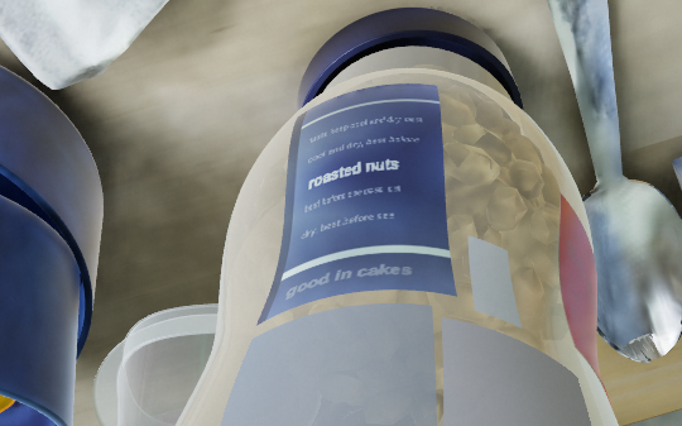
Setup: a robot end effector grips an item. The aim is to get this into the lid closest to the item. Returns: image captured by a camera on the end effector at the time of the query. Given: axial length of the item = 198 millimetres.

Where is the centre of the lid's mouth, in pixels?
(412, 133)
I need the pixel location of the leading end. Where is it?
(415, 145)
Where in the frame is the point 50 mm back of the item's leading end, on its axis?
(414, 244)
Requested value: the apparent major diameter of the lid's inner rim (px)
214 px
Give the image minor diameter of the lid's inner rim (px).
178 px
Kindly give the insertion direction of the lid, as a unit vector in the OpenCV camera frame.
[-0.14, -0.53, 0.84]
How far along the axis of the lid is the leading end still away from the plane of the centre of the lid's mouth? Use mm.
7.0 mm
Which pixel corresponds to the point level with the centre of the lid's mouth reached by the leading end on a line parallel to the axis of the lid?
(412, 132)
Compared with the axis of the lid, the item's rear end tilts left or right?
Left
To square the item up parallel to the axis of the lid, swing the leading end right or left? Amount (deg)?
Left, 6 deg
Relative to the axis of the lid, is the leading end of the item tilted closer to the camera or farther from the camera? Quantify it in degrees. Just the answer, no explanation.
Farther, 7 deg
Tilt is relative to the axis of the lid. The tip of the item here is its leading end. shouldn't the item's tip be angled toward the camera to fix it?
yes
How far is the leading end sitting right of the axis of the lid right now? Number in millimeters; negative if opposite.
0.0
